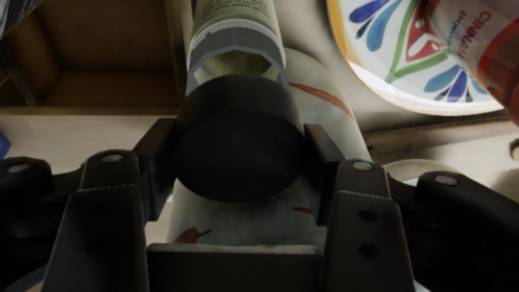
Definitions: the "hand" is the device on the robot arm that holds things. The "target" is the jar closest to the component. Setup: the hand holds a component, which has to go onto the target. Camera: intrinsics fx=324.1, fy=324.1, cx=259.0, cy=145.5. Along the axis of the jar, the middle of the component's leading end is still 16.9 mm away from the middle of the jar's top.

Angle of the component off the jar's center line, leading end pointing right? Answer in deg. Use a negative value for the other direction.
0
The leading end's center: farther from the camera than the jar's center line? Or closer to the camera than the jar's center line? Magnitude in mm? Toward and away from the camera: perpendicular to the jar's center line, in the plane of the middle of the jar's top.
4.3 mm farther
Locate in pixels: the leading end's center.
(239, 127)
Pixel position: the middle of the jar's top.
(238, 93)
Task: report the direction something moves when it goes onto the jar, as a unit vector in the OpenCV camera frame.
[-0.06, -0.70, 0.71]
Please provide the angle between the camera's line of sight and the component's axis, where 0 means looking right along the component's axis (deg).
41
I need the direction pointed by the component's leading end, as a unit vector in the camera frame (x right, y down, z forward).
[-0.06, -0.70, 0.71]
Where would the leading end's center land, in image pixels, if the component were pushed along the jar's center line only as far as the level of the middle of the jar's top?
(238, 101)
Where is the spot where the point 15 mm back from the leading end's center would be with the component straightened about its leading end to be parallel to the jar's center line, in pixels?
(240, 154)
